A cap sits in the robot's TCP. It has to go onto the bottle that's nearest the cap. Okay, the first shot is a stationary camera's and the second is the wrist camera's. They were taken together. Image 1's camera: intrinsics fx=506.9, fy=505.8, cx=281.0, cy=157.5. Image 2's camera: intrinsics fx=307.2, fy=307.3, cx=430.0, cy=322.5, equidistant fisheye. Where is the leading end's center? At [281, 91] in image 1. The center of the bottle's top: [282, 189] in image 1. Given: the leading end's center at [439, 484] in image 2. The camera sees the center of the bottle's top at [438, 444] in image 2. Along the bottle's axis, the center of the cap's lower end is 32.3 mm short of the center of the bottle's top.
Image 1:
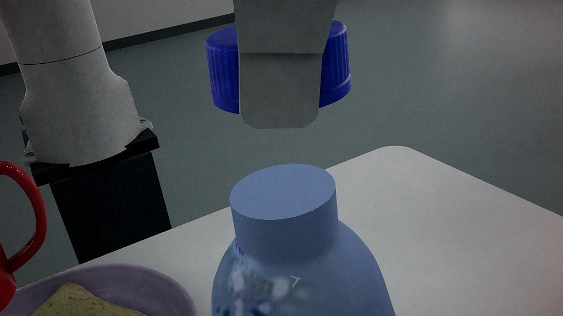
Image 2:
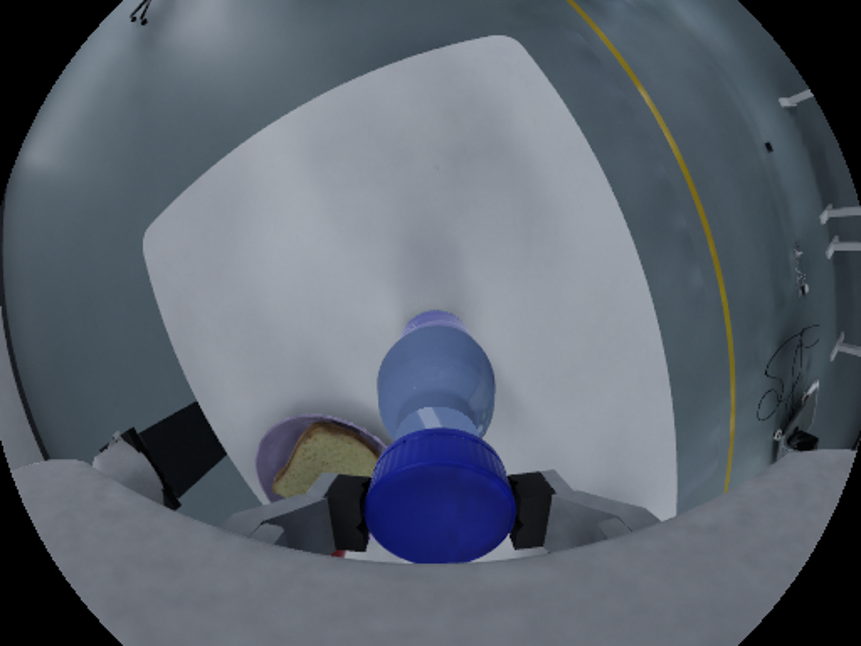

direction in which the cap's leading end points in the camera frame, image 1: [0.09, 0.90, 0.43]
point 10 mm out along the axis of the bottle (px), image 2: [438, 457]
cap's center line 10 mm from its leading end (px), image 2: [439, 504]
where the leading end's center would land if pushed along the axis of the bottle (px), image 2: [437, 436]
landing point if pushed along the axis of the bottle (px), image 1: [294, 186]
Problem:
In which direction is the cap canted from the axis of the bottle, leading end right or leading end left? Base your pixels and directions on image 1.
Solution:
left
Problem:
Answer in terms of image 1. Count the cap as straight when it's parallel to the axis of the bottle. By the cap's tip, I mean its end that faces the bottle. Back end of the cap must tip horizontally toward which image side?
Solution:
Left
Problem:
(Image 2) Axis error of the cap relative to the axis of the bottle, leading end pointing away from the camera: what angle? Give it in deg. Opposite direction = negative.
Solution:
2.1
